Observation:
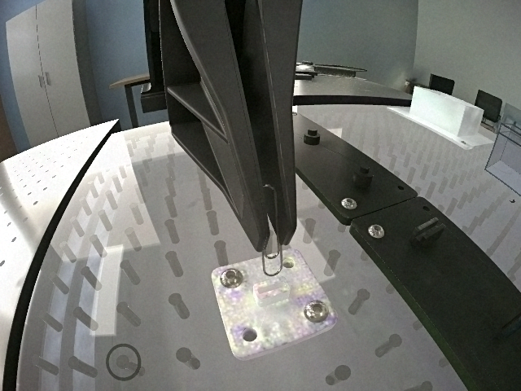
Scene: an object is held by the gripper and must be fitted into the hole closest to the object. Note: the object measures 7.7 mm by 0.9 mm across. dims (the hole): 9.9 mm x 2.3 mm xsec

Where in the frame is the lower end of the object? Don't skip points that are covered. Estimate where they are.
[273, 275]

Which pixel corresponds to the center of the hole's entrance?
[271, 287]

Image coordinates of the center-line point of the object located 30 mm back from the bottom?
[268, 199]

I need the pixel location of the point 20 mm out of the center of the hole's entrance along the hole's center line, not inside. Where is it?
[273, 252]

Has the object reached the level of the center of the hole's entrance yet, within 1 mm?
Yes

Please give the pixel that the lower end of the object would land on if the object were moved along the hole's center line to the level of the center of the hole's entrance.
[273, 276]

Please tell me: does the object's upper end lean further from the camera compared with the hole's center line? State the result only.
Yes

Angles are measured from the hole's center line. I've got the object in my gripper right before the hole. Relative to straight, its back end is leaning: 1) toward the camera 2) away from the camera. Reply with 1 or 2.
2

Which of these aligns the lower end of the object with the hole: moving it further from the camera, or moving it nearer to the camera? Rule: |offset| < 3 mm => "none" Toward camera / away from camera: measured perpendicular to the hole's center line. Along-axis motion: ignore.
Nearer

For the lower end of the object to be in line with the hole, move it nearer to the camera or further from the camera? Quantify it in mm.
Nearer, 4.7 mm
